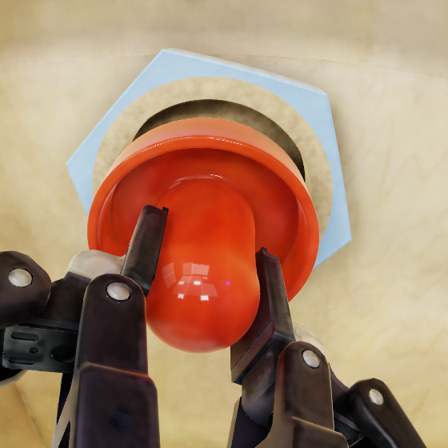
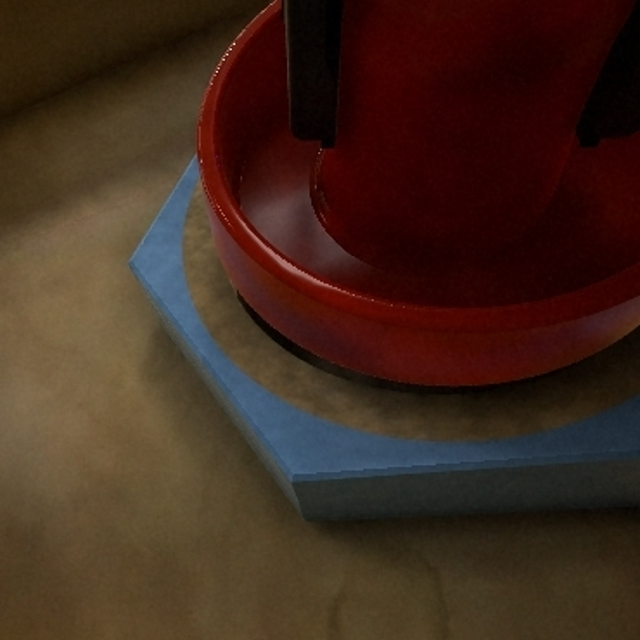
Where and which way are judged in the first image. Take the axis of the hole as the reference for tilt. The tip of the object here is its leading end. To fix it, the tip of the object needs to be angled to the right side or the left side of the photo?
It needs to be angled to the right side.
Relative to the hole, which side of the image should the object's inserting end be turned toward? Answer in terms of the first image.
Right
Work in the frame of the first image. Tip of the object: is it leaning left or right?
Left.
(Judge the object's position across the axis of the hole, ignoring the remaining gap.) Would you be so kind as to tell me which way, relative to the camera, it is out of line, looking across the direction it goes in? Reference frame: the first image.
Away from the camera
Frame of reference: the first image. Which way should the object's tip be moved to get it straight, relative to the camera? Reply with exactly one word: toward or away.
away
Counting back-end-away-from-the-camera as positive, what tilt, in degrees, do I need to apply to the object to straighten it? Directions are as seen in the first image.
-4 degrees
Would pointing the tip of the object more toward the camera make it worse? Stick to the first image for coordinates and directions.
Yes
